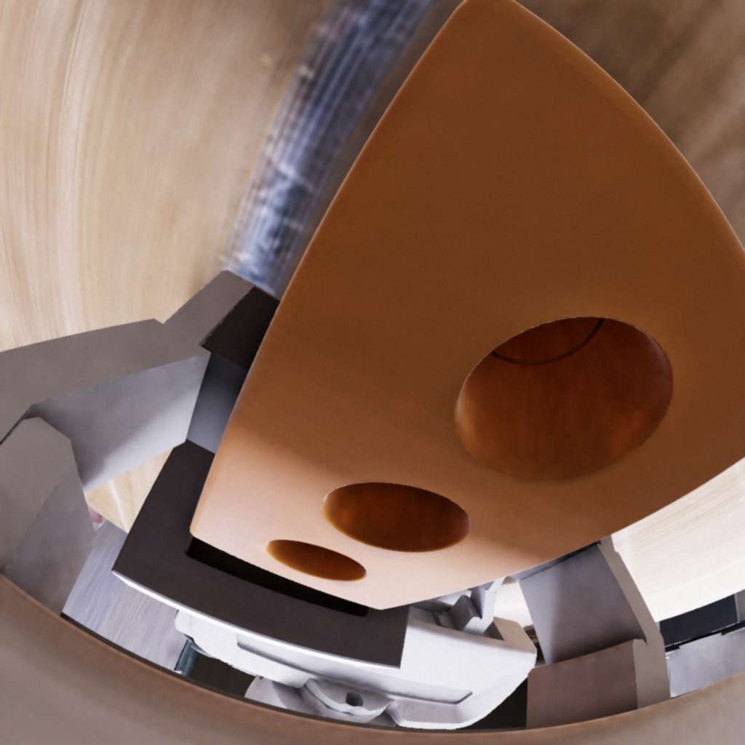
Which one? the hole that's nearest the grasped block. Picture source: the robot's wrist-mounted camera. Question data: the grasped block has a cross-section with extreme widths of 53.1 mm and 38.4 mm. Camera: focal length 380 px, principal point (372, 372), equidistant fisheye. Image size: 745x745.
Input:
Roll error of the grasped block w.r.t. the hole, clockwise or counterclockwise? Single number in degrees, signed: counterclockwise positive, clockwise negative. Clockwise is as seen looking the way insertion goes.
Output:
-1
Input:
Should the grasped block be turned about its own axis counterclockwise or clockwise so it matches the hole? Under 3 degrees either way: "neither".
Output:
neither
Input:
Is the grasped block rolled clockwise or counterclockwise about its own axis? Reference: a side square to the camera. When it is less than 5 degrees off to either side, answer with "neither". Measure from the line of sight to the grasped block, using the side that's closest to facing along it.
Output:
Counterclockwise
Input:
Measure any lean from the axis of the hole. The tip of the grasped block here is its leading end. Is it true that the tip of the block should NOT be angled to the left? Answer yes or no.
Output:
yes
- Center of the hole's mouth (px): (295, 529)
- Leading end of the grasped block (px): (309, 514)
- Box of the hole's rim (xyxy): [182, 439, 388, 618]
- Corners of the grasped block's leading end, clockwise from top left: (246, 416), (402, 493), (380, 611), (187, 534)
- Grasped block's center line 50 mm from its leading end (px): (419, 421)
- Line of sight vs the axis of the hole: 21 degrees
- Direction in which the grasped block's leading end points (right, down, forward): [-0.49, 0.59, 0.64]
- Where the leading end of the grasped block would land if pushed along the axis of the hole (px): (295, 529)
